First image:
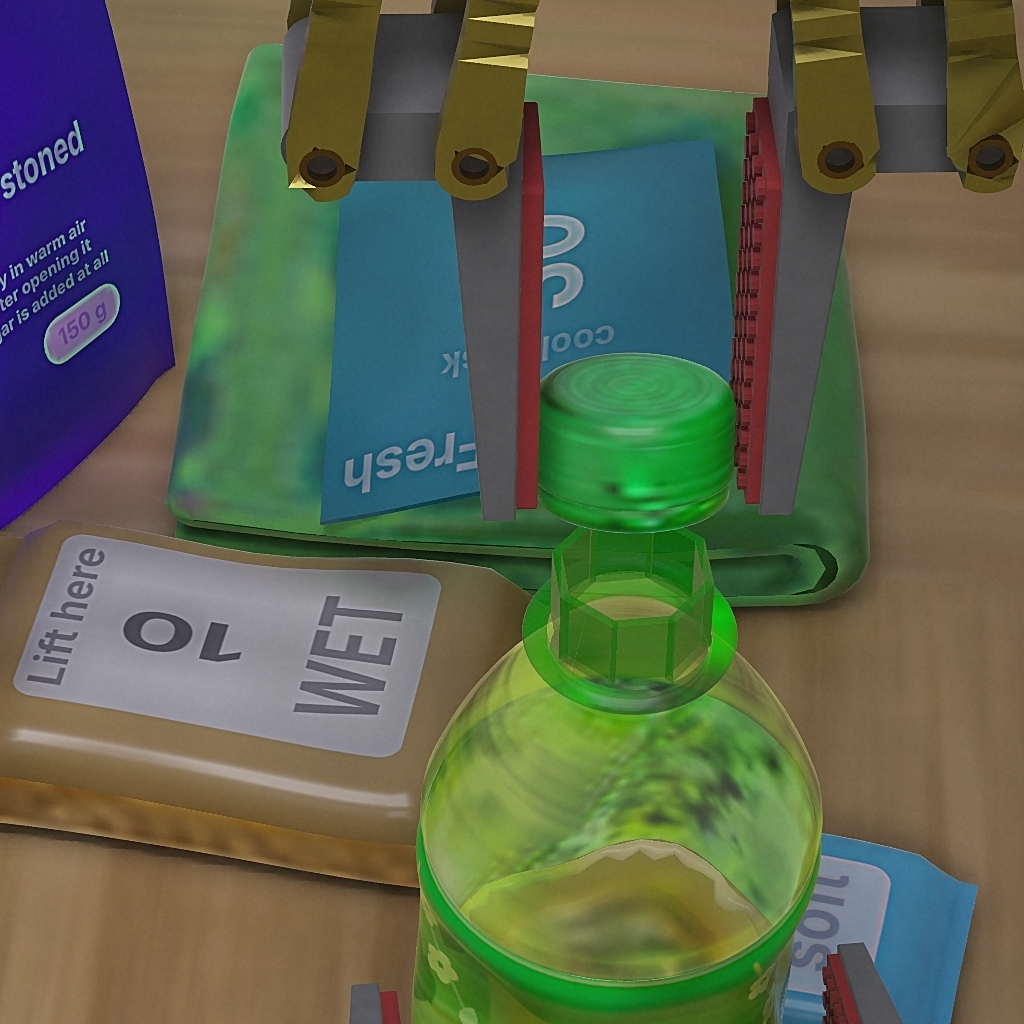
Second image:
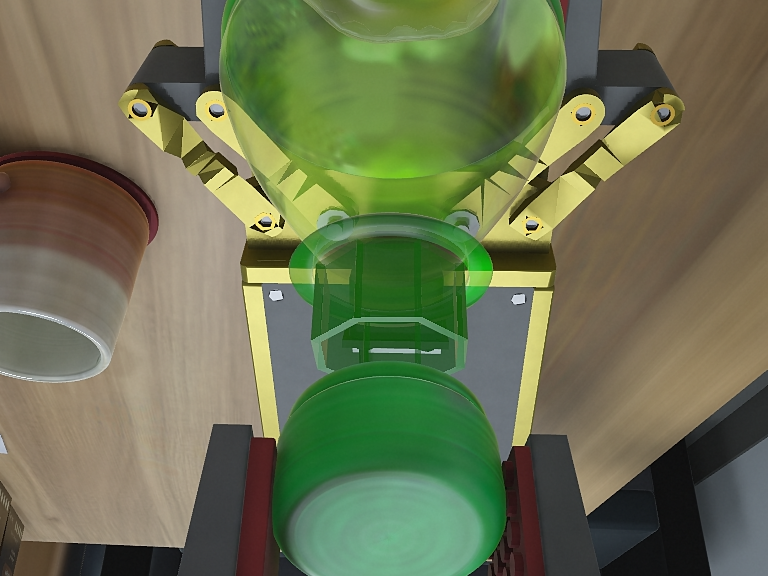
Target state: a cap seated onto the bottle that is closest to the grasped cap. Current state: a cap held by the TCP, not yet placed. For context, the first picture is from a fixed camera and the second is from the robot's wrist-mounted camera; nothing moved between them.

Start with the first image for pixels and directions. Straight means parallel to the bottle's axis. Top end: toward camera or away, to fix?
toward
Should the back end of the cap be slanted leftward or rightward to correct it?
It should be slanted rightward.
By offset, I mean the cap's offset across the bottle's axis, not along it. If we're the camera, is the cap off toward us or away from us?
away from us
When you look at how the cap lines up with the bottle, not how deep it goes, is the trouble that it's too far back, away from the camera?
Yes
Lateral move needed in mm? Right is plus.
0.6 mm
